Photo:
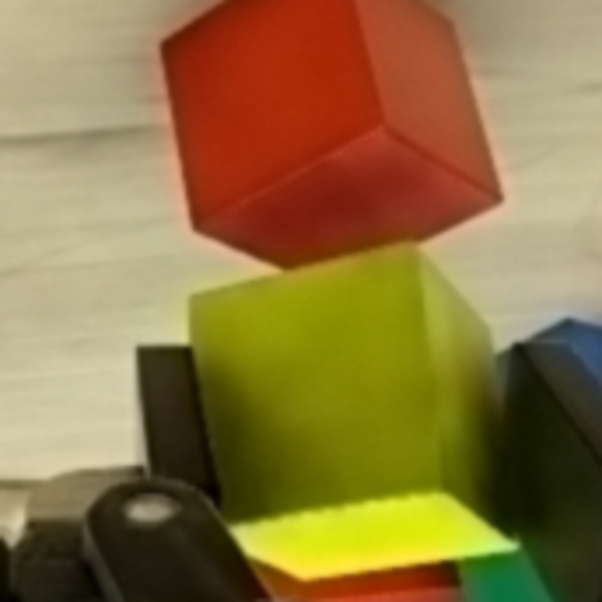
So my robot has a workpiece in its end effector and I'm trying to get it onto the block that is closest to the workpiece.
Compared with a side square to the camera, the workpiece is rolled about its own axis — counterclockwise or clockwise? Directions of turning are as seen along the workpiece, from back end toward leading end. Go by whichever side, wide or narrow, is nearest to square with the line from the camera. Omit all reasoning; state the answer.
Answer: counterclockwise
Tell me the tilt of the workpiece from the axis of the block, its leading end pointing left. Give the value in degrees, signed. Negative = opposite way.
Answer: -7
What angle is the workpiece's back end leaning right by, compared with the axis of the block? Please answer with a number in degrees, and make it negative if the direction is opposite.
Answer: -7
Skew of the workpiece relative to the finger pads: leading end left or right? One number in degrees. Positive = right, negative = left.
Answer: 0
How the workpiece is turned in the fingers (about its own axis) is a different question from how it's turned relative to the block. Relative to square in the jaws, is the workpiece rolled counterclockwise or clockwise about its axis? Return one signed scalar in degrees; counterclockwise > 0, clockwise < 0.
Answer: +31
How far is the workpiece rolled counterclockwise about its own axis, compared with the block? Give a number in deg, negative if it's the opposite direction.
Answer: -12
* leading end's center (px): [343, 310]
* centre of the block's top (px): [351, 218]
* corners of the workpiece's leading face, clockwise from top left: [184, 293], [414, 235], [491, 325], [285, 369]
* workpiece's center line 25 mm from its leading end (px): [361, 506]
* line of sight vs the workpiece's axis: 67°
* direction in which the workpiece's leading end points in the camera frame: [-0.02, -0.92, 0.40]
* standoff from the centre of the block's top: 12.1 mm
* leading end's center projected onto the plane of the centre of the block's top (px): [324, 224]
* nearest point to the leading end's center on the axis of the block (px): [370, 304]
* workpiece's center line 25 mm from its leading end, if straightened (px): [386, 502]
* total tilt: 7°
